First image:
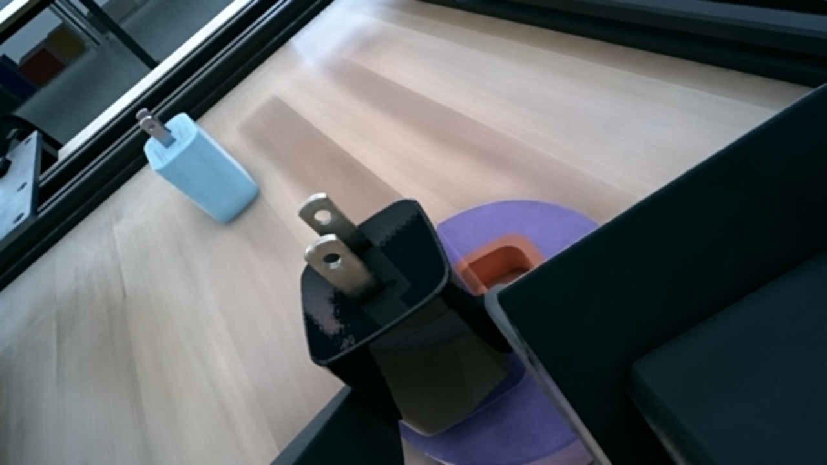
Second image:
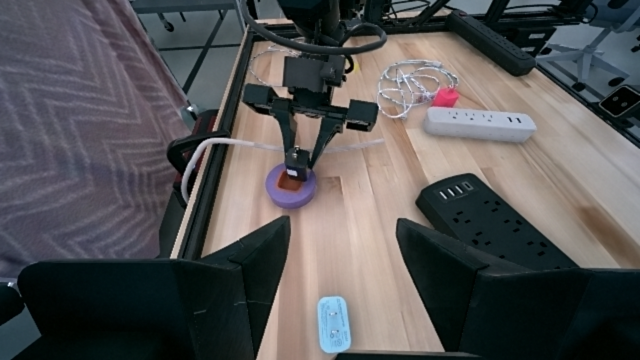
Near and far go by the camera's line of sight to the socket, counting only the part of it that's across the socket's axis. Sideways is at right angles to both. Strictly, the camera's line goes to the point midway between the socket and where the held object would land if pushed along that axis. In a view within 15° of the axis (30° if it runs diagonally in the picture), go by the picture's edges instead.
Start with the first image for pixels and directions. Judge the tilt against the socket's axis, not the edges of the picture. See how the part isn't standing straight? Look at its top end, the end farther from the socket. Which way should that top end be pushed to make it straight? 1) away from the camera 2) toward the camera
2
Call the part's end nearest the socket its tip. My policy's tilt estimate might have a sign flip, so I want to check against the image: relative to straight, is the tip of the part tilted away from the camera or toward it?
The tip is tilted toward the camera.
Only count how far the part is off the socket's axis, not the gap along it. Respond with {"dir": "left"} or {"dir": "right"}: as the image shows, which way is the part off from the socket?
{"dir": "left"}
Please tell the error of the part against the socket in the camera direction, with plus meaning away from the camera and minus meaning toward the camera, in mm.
-8.8 mm
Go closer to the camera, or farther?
Farther.
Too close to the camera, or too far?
Too close.
